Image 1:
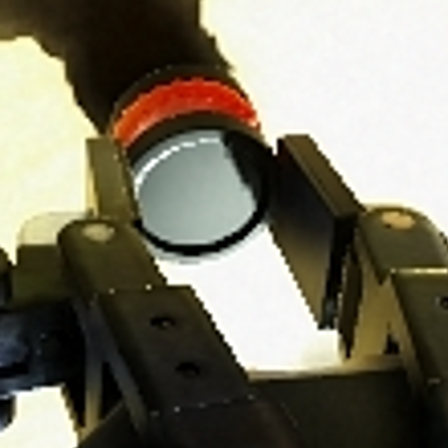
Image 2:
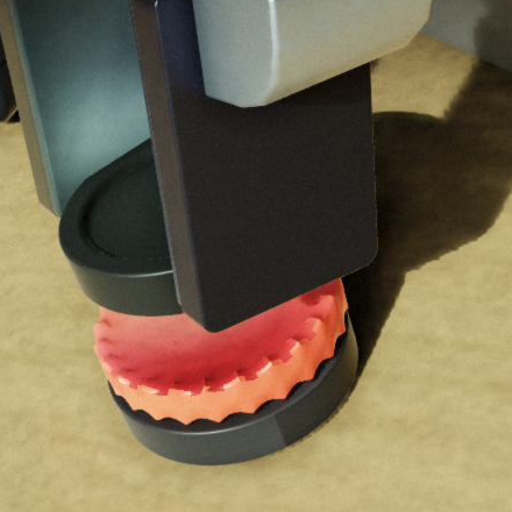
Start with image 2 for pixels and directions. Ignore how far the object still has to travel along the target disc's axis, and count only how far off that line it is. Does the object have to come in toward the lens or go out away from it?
in
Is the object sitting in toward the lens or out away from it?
out
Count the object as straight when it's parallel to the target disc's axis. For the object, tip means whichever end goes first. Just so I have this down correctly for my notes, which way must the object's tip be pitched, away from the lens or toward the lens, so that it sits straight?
Away
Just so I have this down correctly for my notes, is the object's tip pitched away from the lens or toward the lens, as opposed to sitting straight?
Toward
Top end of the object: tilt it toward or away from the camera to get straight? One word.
toward
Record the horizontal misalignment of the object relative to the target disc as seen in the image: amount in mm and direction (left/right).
1.7 mm right
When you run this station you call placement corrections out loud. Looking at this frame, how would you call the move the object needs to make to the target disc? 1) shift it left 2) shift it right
1
